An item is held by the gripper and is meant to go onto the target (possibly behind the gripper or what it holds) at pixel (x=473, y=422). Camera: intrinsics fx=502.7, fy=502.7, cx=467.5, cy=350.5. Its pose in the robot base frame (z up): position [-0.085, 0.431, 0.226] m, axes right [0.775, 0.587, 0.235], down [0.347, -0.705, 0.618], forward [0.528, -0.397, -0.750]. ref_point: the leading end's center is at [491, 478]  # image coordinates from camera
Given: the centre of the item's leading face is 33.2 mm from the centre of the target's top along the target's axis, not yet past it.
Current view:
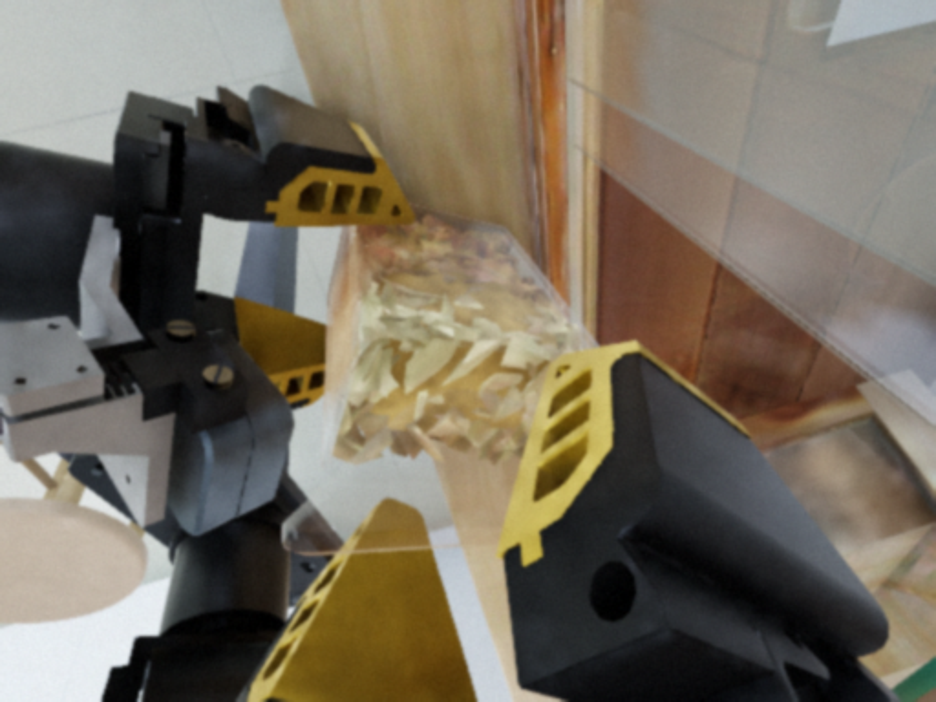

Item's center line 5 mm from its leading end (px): [497, 496]
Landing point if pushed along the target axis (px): [463, 394]
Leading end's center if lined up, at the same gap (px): [501, 506]
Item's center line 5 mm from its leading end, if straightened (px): [496, 494]
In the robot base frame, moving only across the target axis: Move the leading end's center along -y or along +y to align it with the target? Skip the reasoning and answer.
-y
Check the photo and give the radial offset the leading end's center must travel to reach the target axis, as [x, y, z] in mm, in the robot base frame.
[11.2, -9.1, 0.0]
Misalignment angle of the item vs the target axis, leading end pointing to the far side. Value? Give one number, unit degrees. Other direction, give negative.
-14
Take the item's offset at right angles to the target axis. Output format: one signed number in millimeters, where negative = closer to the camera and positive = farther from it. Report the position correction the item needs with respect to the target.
14.5
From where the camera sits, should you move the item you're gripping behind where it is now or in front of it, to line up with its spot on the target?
Behind
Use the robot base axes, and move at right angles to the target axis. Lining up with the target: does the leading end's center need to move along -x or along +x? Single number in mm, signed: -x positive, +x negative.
-11.2
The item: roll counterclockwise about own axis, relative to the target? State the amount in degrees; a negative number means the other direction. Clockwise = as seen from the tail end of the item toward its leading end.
-17
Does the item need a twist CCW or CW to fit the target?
It needs a 17° twist CCW.
